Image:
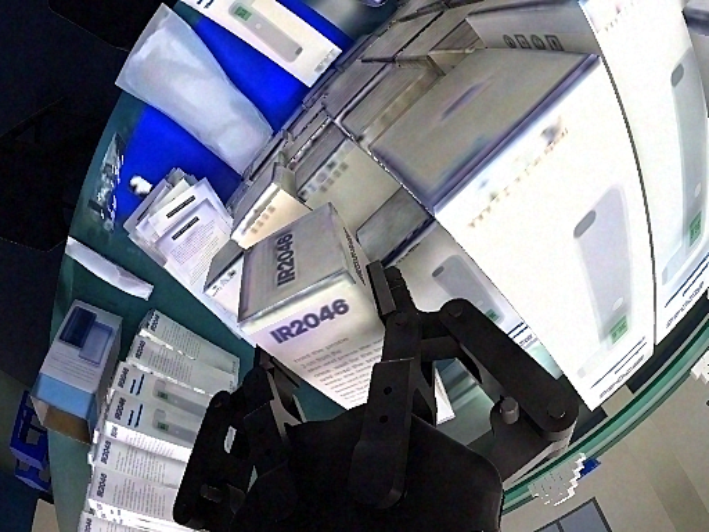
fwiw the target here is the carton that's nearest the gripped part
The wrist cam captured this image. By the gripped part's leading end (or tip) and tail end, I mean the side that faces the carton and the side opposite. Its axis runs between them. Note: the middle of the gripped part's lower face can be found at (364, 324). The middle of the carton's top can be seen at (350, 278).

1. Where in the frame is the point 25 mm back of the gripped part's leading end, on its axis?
(373, 357)
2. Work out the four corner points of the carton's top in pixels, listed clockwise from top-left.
(271, 181), (443, 307), (402, 342), (228, 239)
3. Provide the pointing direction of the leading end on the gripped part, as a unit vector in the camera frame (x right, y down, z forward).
[-0.18, -0.64, 0.75]
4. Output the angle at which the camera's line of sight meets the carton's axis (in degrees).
37°
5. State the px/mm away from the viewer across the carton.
1.1
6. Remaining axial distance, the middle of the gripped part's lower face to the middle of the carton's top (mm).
45.2 mm
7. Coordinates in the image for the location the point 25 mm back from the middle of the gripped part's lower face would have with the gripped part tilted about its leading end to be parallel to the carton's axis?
(373, 354)
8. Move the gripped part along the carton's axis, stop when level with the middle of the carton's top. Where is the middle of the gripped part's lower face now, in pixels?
(351, 281)
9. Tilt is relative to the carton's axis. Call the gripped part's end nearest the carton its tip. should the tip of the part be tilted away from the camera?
yes
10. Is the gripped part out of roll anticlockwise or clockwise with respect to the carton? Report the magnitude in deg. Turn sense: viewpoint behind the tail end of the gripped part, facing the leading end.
clockwise, 19°
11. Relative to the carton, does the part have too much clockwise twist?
Yes.
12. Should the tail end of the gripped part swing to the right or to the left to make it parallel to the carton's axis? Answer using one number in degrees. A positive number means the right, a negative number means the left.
1
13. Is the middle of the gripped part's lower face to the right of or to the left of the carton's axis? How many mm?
right, 0.1 mm
